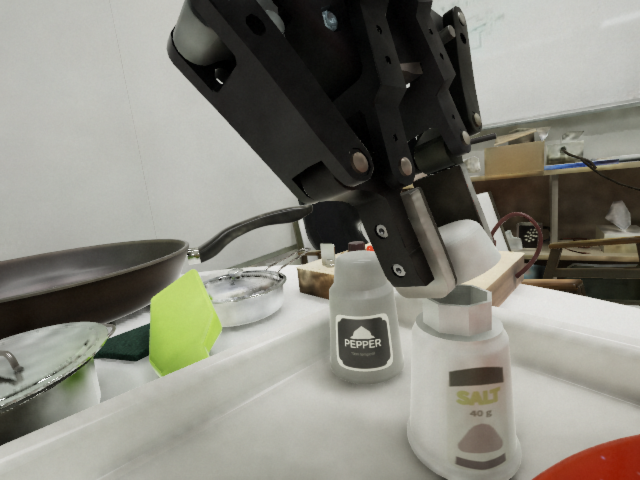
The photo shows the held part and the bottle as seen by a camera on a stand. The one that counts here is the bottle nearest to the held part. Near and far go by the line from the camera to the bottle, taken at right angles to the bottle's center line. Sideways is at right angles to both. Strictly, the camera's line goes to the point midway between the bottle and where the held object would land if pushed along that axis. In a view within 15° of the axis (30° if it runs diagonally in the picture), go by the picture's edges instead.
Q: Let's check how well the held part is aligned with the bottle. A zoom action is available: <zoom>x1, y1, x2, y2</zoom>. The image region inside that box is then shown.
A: <zoom>390, 220, 540, 370</zoom>
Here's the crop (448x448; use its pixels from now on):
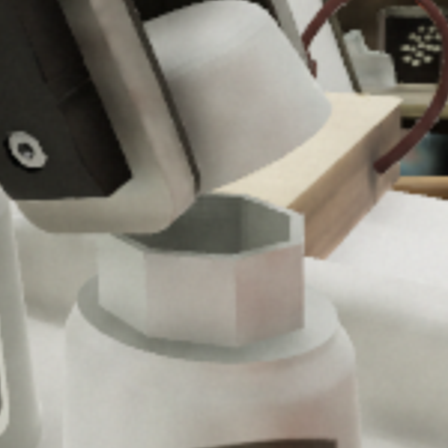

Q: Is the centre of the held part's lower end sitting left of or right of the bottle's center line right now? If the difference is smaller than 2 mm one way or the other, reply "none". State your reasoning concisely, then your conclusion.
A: Lower end at x=199, y=150, bottle at x=198, y=221
Gap along the axis ≈ 10.5 mm
Pushed straight on, it lands at x=201, y=227
Its miss has a component of 2.6 px right
Scale that way ≈ 8.25 px/mm
Offset = 2.6 / 8.25 = 0.3 mm
Final answer: none

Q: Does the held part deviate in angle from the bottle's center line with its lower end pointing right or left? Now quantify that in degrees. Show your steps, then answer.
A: Lower end at x=199, y=150
10 mm back along its center line: x=164, y=81
If it were straight, that would be at x=197, y=74
The difference has a component of 32.6 px left
At about 8.46 px/mm, that's 32.6 / 8.46 = 3.9 mm
Its top leans asin(3.9 / 10) = 23° that way, so its lower end points right
Final answer: 23 deg right

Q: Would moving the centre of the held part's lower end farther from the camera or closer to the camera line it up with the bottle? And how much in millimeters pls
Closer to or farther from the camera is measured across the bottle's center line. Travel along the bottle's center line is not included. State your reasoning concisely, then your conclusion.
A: Lower end at x=199, y=150, bottle at x=198, y=221
Gap along the axis ≈ 10.5 mm
Pushed straight on, it lands at x=201, y=227
Its miss has a component of 6.6 px closer to the camera
Scale that way ≈ 2.72 px/mm
Offset = 6.6 / 2.72 = 2.4 mm
Final answer: 2.4 mm farther

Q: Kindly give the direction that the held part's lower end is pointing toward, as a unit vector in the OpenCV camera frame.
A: [0.46, 0.89, 0.03]

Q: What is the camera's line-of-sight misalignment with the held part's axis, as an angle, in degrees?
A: 73

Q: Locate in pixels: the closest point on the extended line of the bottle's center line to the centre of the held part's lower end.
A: x=196, y=145
